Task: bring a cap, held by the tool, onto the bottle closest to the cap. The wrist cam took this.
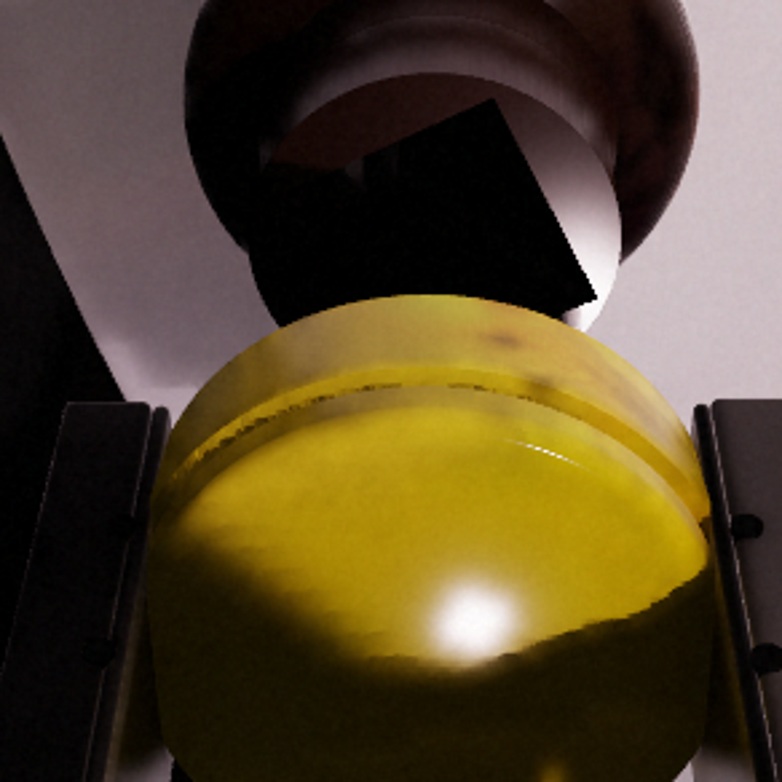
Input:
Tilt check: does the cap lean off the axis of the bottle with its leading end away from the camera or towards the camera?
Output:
away
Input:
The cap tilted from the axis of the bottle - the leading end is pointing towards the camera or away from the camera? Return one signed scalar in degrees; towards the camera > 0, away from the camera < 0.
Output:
-2
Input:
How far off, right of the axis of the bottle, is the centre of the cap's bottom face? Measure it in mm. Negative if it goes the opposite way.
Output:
0.4
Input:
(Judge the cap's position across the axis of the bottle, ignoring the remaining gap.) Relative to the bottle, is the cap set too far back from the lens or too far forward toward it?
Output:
Too far back from the lens, 5.1 mm.
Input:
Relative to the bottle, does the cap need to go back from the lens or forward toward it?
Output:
Forward toward the lens, 5.1 mm.
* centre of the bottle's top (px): (431, 244)
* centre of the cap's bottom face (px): (425, 541)
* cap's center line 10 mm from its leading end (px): (425, 629)
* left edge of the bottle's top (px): (245, 239)
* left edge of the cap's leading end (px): (148, 531)
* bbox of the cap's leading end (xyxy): [148, 296, 712, 750]
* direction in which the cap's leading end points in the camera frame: [0.09, -0.53, 0.84]
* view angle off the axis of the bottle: 29 degrees
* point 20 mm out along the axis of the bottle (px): (426, 373)
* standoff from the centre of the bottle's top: 34.0 mm
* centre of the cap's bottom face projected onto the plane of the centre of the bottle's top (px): (434, 297)
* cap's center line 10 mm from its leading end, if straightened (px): (422, 634)
